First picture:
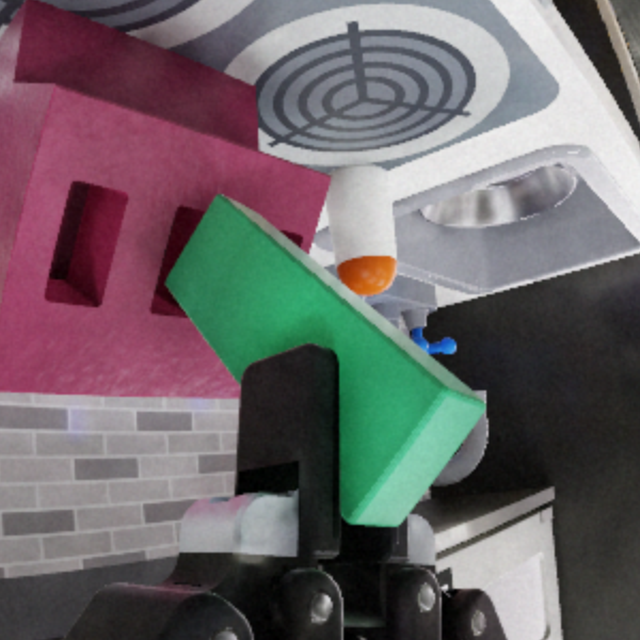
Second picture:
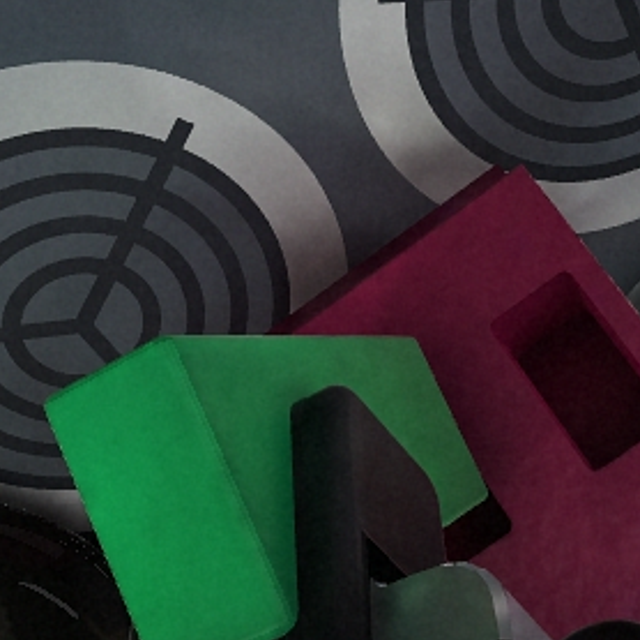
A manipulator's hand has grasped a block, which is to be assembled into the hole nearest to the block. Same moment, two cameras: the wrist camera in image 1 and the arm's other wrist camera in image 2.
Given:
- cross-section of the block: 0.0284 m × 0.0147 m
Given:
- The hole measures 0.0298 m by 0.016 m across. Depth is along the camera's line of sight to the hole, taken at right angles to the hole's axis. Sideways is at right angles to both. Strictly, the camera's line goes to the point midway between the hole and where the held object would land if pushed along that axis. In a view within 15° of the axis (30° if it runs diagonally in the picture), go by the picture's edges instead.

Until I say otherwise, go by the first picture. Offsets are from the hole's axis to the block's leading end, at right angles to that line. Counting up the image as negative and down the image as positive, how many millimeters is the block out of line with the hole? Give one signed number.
-6.6 mm
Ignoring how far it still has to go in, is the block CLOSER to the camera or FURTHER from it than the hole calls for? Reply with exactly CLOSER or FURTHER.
FURTHER
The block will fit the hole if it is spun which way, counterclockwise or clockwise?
counterclockwise
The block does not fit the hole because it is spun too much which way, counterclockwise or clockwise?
clockwise
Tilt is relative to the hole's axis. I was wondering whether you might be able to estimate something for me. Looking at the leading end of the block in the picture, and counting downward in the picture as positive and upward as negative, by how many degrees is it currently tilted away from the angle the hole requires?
-13°
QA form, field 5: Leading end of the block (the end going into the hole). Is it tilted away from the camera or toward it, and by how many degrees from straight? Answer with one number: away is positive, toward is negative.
5°
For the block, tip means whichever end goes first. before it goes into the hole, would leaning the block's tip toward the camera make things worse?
no
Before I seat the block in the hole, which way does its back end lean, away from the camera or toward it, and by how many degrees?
Toward the camera, by 5 degrees.
